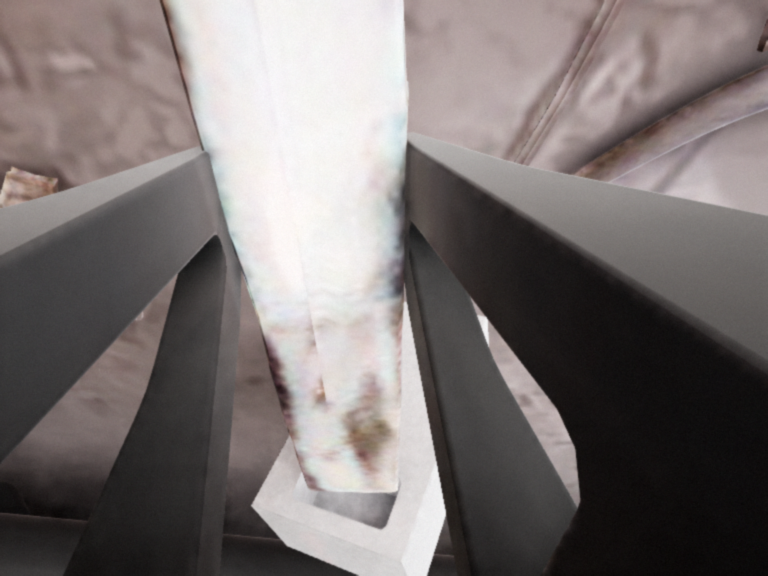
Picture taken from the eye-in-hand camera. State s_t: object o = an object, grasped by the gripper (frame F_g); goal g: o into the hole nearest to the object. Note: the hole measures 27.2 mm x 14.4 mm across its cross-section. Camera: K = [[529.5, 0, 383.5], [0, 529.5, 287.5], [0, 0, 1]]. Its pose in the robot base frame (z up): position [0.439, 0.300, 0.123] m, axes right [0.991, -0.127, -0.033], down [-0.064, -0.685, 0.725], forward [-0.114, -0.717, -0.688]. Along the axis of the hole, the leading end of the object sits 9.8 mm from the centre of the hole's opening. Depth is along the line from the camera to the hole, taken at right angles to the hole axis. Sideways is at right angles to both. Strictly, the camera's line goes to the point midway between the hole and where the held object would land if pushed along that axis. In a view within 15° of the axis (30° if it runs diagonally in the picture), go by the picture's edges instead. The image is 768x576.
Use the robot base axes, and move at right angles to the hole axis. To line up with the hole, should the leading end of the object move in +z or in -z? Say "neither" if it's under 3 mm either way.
neither
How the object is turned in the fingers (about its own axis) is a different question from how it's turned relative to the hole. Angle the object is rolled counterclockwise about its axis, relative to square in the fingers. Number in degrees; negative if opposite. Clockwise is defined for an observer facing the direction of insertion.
-9
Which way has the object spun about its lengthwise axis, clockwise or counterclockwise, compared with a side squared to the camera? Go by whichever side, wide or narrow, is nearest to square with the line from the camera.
Clockwise
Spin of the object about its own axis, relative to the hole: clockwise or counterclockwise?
Counterclockwise
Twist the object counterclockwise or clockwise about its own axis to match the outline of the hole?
Clockwise
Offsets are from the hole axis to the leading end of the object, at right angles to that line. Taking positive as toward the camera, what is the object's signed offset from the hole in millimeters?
+3 mm
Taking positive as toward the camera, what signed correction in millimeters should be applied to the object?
-3 mm
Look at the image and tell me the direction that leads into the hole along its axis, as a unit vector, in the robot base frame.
[0.04, -1.00, 0.00]
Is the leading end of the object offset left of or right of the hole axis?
Right
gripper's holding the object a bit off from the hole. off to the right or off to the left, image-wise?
to the right
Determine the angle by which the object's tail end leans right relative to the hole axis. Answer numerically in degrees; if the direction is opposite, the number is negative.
8
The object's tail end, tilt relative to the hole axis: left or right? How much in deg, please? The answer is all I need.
8° right
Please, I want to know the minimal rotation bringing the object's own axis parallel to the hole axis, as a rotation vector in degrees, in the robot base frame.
[3, 0, 8]
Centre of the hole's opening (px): (346, 487)
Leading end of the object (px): (353, 476)
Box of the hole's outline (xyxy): [288, 448, 404, 532]
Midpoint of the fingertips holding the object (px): (315, 177)
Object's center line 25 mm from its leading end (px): (344, 419)
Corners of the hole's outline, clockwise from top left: (313, 448), (404, 477), (383, 532), (288, 497)
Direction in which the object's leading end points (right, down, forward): [0.03, 0.73, 0.68]
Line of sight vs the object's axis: 28°
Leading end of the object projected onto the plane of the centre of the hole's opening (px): (361, 492)
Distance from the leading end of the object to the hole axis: 4 mm
